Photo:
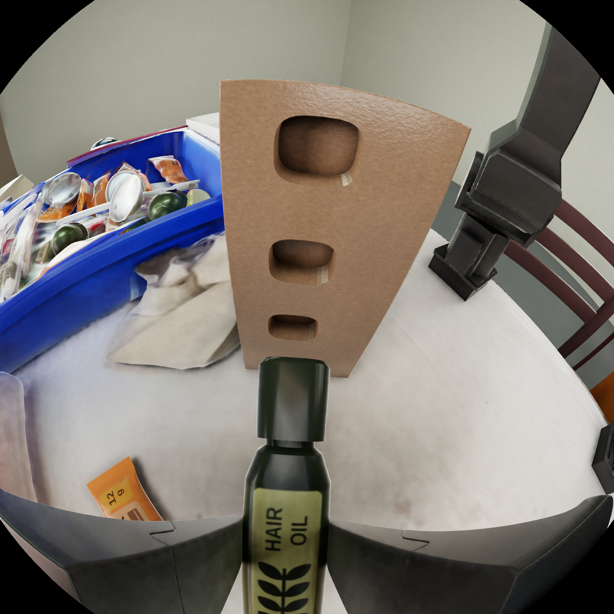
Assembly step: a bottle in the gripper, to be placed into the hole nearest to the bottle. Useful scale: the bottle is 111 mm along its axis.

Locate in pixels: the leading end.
(294, 363)
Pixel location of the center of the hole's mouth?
(301, 263)
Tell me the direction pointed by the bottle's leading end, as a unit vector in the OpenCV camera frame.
[0.05, -0.90, 0.43]
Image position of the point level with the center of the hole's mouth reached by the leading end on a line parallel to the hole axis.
(300, 285)
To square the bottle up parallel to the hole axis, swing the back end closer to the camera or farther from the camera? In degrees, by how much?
closer, 14°
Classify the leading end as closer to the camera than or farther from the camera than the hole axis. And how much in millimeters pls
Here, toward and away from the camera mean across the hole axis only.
farther, 12.0 mm
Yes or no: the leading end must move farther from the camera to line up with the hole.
no
